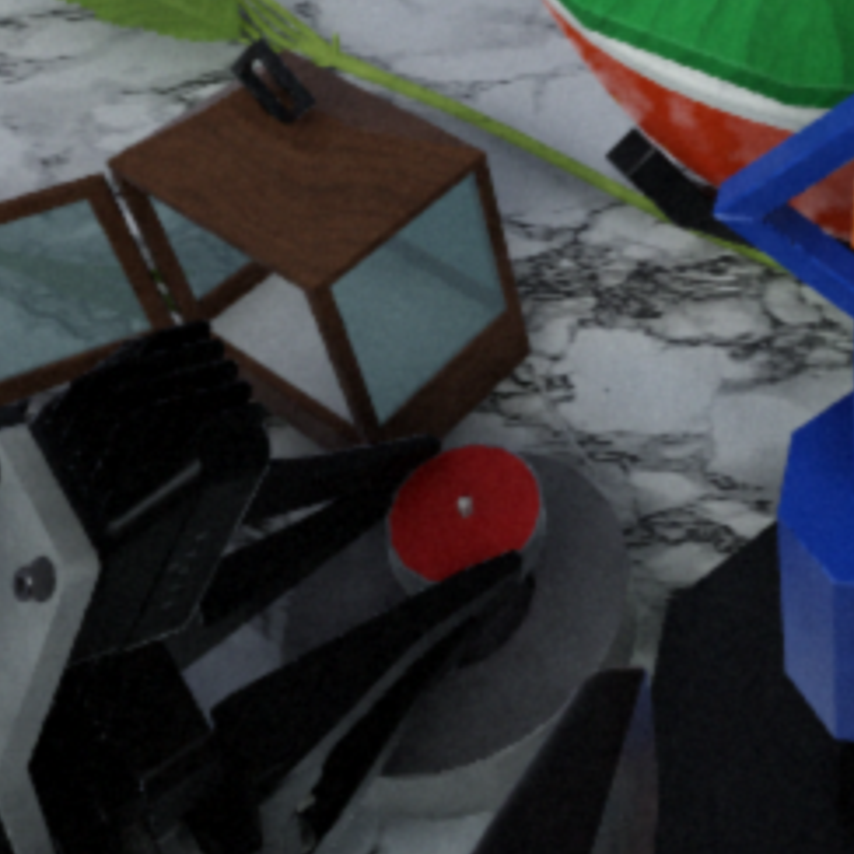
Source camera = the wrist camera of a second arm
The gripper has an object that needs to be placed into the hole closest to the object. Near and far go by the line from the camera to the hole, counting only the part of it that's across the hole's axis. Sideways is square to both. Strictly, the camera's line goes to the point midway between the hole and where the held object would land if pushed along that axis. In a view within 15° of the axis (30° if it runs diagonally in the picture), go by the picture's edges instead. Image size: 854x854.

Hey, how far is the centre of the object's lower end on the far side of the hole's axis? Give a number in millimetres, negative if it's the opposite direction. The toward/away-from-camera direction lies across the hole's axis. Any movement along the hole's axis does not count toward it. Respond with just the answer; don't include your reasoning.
+1.1
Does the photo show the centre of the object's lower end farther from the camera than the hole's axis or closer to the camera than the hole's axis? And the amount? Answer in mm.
Farther, 1.1 mm
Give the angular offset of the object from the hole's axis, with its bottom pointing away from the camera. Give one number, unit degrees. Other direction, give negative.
+6.9
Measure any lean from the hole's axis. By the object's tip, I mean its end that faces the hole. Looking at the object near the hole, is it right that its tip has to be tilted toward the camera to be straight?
Yes
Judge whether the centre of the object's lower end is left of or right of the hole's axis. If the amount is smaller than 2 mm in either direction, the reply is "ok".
Right
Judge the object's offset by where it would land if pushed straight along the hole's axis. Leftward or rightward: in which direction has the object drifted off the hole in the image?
Rightward
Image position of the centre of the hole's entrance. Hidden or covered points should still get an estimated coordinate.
[460, 596]
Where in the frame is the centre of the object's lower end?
[469, 537]
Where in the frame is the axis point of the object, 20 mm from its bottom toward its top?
[464, 499]
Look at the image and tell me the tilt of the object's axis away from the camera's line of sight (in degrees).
26.9°
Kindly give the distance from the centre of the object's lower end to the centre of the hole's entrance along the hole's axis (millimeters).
22.0 mm
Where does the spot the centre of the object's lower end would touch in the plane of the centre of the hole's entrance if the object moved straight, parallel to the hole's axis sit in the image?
[483, 580]
